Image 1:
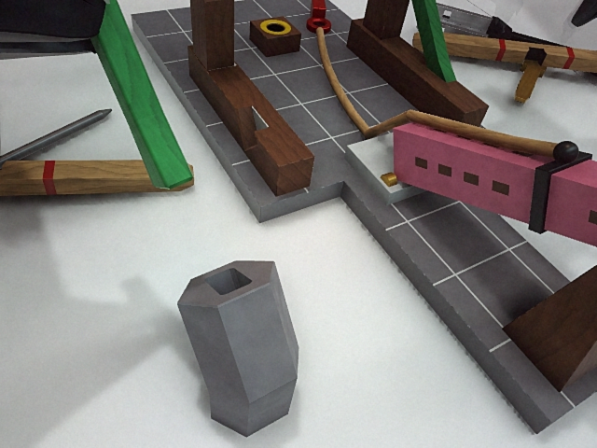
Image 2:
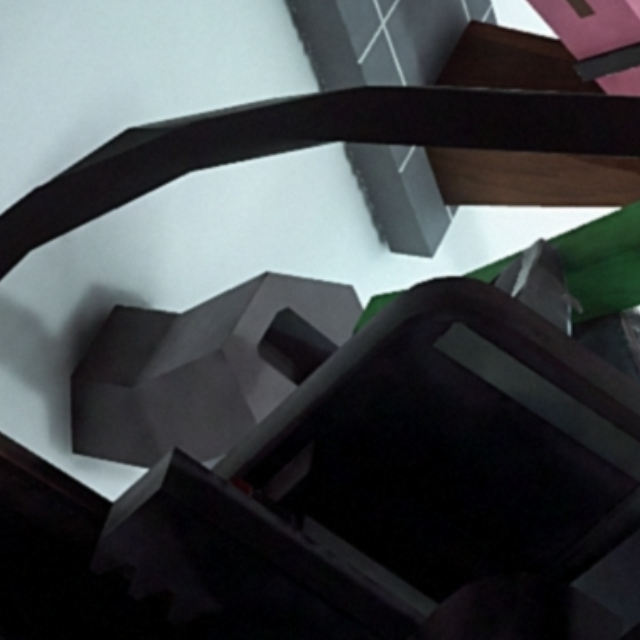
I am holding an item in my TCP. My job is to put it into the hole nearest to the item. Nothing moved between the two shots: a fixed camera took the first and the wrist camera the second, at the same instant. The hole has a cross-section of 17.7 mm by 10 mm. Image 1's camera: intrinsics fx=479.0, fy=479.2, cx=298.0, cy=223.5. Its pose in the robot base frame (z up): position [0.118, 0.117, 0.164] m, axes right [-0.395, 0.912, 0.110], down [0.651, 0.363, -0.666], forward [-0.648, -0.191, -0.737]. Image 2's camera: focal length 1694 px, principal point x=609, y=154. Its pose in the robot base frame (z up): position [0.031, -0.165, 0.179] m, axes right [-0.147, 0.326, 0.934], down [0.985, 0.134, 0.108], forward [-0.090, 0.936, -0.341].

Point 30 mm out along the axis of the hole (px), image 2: x=414, y=318
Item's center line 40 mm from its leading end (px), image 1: x=110, y=35
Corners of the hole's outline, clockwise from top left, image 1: x=203, y=279, x=232, y=267, x=253, y=281, x=221, y=296
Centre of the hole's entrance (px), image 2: x=310, y=360
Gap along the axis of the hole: 31.9 mm
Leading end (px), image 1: x=173, y=184
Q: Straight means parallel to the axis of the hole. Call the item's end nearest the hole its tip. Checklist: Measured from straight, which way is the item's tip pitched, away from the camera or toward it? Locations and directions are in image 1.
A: The tip is pitched 2° toward the camera.
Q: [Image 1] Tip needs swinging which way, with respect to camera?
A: Away from the camera.
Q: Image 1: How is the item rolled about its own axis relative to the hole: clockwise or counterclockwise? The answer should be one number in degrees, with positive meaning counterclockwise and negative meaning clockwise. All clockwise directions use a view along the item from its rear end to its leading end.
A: +3
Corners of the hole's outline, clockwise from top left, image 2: x=283, y=302, x=365, y=367, x=337, y=417, x=253, y=352
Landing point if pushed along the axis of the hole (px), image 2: x=290, y=387
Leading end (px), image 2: x=402, y=344
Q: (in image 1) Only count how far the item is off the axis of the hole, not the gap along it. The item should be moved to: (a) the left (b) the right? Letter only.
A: b
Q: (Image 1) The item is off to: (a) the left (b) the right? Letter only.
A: a
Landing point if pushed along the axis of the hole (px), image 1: x=208, y=287
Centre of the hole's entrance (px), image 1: x=227, y=280
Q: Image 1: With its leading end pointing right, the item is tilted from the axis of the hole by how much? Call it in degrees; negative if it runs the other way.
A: +5
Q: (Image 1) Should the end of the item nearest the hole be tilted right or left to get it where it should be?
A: left
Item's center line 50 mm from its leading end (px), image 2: x=600, y=269
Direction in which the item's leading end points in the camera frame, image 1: [0.33, 0.90, 0.28]
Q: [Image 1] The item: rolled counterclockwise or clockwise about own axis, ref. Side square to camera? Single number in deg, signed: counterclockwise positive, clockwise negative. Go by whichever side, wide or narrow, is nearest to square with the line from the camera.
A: +13
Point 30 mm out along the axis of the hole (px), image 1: x=196, y=184
